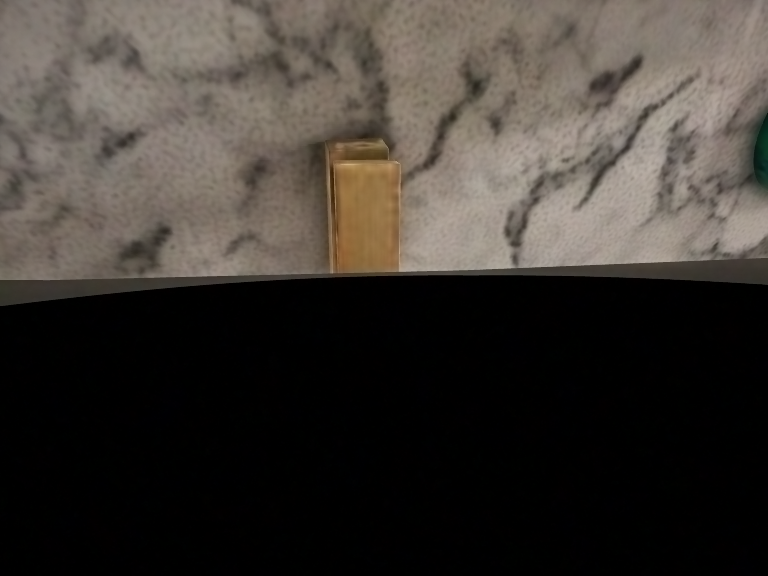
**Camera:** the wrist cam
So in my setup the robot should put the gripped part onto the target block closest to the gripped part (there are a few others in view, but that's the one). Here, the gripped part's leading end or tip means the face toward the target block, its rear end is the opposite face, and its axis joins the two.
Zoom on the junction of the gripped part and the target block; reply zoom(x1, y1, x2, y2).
zoom(210, 90, 530, 410)
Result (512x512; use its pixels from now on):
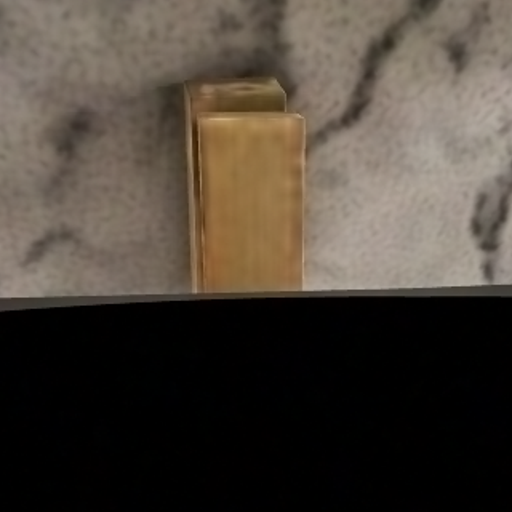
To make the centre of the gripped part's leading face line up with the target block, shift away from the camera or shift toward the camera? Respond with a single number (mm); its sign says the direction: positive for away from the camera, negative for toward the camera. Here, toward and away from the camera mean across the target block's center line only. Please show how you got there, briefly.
Leading end at [248, 255], target block at [238, 227]
Gap along the axis ≈ 12.2 mm
Pushed straight on, it lands at [240, 233]
Its miss has a component of 6.3 px away from the camera
Scale that way ≈ 3.16 px/mm
Offset = 6.3 / 3.16 = 2.0 mm
Answer: -2.0
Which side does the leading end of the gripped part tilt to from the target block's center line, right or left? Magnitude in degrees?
0°
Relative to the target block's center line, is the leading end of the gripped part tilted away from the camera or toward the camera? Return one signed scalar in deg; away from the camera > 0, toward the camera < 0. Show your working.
If it were straight, the gripped part would be seen about 31° from end-on
It's seen about 18° from end-on
Its rear end leans 31 - 18 = 13° toward the camera, so its leading end points away from the camera
Answer: 13
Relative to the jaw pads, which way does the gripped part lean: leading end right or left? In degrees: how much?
Left, 6°
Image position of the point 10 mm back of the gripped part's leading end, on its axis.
[253, 266]
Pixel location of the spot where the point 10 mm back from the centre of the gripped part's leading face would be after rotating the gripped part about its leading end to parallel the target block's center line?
[256, 274]
